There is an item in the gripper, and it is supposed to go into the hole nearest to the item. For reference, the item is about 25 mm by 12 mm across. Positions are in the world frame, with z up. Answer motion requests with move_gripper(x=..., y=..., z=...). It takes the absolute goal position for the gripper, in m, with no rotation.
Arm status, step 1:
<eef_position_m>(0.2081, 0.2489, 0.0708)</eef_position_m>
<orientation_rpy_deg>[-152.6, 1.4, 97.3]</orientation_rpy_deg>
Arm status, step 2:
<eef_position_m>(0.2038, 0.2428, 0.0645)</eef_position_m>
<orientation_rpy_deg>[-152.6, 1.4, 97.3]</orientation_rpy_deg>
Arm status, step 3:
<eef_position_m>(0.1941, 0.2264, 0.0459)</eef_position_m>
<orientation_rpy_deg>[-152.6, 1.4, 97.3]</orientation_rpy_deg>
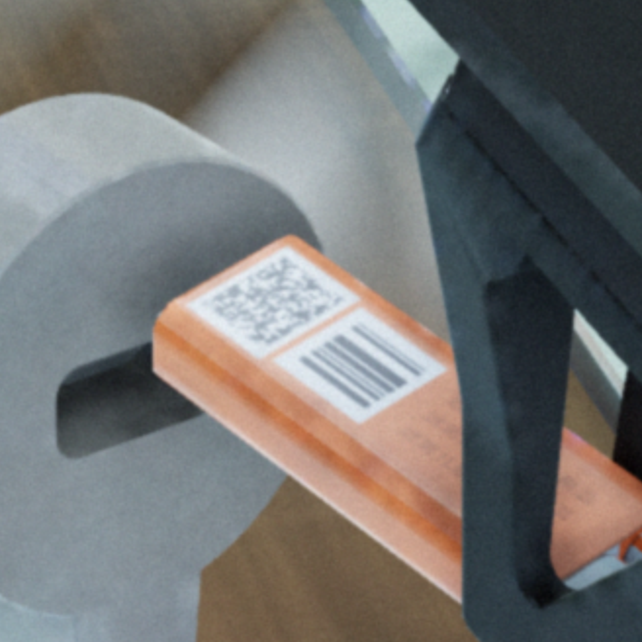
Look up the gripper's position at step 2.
(0.2038, 0.2428, 0.0645)
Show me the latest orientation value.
[-152.6, 1.4, 97.3]
